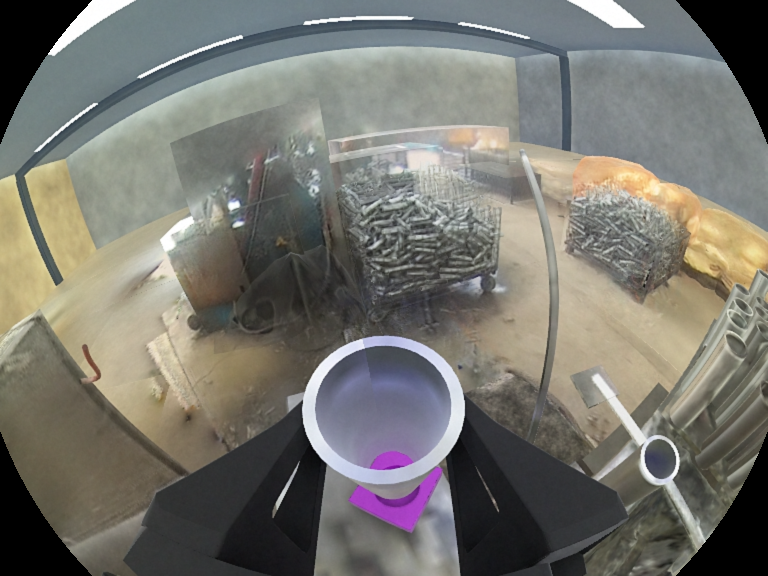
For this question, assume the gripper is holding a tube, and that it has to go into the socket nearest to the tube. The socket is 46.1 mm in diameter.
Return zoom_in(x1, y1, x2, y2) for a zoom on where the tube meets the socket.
zoom_in(230, 230, 530, 530)
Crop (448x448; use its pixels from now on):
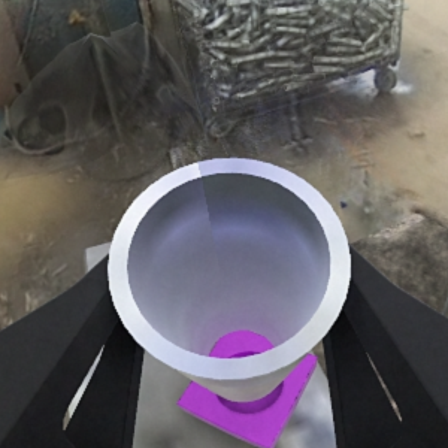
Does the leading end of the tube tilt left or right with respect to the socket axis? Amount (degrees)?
Left, 1 degree
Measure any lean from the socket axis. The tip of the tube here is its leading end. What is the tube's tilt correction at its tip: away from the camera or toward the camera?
The tip needs 13° toward the camera.
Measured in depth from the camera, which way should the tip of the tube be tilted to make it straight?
Toward the camera
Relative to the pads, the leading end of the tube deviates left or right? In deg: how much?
Right, 2 degrees
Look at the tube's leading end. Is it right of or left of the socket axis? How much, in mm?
Right, 1 mm
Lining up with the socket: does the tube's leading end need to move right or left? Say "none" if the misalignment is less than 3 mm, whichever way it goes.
none
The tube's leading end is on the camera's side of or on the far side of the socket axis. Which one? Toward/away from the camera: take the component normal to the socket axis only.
Camera's side
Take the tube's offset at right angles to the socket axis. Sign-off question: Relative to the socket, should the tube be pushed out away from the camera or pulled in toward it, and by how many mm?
Out away from the camera, 6 mm
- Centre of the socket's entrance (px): [248, 382]
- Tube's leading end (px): [242, 362]
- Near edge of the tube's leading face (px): [256, 400]
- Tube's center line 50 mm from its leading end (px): [241, 349]
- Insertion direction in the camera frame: [0.13, 0.82, 0.55]
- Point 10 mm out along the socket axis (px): [246, 378]
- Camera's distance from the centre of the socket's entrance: 29.9 cm
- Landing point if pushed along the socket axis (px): [252, 389]
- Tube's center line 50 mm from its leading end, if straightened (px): [231, 328]
